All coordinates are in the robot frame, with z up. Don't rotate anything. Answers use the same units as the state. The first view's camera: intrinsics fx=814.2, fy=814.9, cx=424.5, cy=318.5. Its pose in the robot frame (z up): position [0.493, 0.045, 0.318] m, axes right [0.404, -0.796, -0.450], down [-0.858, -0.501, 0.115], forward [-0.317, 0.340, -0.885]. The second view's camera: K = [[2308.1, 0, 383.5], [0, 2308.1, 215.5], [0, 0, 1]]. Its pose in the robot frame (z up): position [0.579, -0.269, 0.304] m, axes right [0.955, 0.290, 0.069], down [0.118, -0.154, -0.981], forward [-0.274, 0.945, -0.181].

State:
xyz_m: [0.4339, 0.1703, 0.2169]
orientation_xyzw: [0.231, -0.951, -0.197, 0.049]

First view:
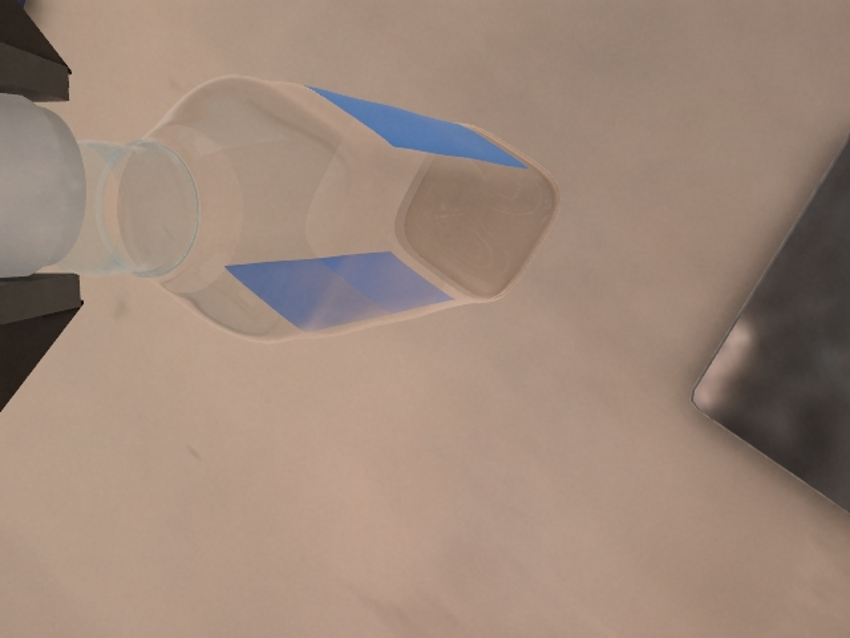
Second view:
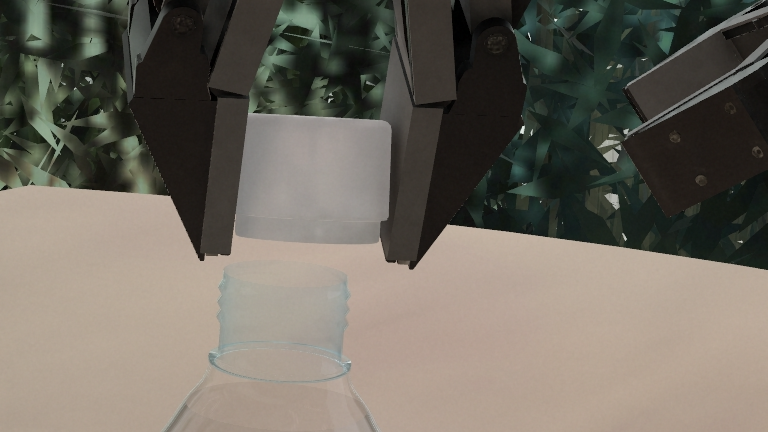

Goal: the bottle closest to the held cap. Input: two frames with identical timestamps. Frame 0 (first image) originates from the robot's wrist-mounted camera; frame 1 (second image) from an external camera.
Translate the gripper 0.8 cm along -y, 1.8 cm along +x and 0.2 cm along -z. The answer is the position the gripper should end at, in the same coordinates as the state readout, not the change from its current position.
[0.4519, 0.1623, 0.2149]
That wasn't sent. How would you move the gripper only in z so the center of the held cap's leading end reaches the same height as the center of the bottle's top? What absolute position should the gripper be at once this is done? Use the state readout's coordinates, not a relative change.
[0.4339, 0.1703, 0.2075]
